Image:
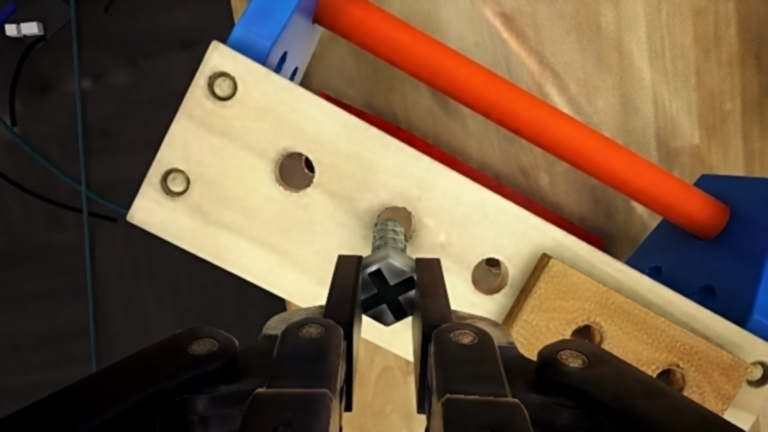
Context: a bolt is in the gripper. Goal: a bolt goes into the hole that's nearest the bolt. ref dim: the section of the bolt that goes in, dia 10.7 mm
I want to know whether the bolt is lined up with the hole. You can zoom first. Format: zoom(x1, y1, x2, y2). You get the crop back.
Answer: zoom(360, 180, 460, 280)
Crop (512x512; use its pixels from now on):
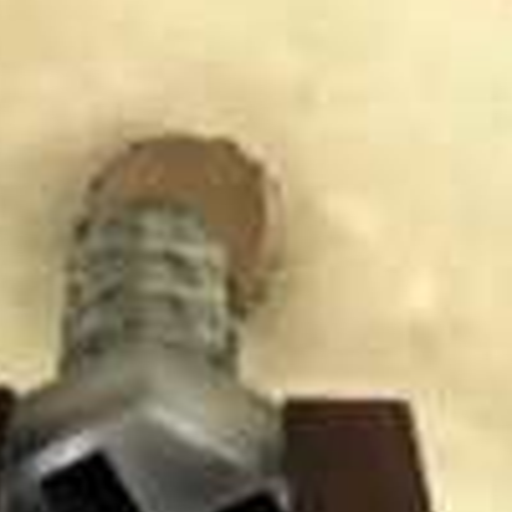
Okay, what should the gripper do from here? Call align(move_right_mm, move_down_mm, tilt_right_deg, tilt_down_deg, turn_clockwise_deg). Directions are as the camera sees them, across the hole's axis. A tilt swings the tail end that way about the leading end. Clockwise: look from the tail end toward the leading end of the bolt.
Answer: align(2.4, 0.0, 4, -11, 0)
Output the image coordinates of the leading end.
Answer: (151, 241)
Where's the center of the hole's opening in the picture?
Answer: (182, 234)
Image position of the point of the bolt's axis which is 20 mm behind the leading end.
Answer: (148, 351)
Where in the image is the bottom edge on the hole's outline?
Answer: (182, 332)
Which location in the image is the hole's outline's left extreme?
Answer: (82, 235)
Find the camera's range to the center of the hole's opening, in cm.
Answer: 18.4 cm
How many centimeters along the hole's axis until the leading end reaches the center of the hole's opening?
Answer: Can't tell exactly when looking along the axis: probably 0 to 1.3 cm. A side view would help.
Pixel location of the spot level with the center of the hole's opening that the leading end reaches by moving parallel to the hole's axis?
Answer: (148, 235)
